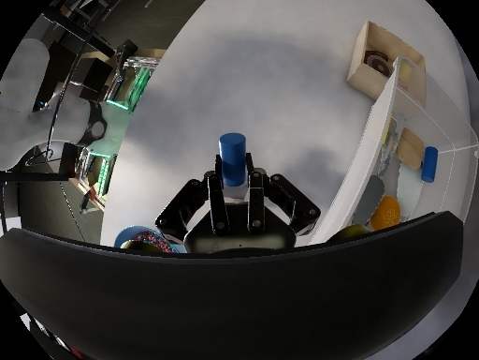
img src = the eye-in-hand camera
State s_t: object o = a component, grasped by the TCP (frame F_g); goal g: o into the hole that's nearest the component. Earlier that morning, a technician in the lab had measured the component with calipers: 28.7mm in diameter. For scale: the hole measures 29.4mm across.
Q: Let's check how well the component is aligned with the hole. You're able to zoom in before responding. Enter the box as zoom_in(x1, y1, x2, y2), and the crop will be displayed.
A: zoom_in(190, 120, 290, 220)
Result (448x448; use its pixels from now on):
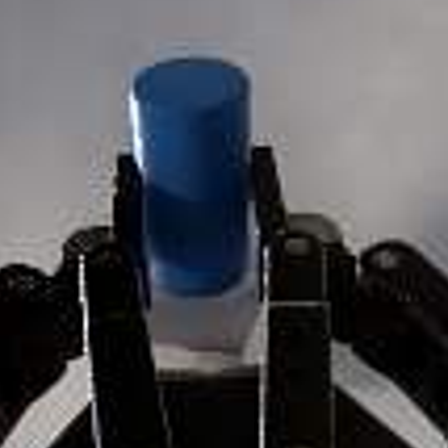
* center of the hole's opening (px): (200, 275)
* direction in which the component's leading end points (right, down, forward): [0.02, 0.76, 0.65]
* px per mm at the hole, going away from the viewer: 1.7
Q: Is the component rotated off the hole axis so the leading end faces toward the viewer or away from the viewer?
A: away
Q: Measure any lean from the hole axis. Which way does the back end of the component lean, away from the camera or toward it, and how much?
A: Toward the camera, 12.7 degrees.
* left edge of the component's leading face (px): (148, 268)
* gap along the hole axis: 5.7 mm
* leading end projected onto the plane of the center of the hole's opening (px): (201, 283)
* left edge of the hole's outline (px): (149, 279)
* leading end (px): (199, 265)
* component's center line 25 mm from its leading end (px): (195, 192)
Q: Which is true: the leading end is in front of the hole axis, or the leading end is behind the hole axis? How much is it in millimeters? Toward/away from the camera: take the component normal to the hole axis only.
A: Can't tell exactly from this view: somewhere between 8.0 mm in front and 3.0 mm behind. I'd look again from closer, or from another side.
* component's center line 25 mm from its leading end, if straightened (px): (194, 182)
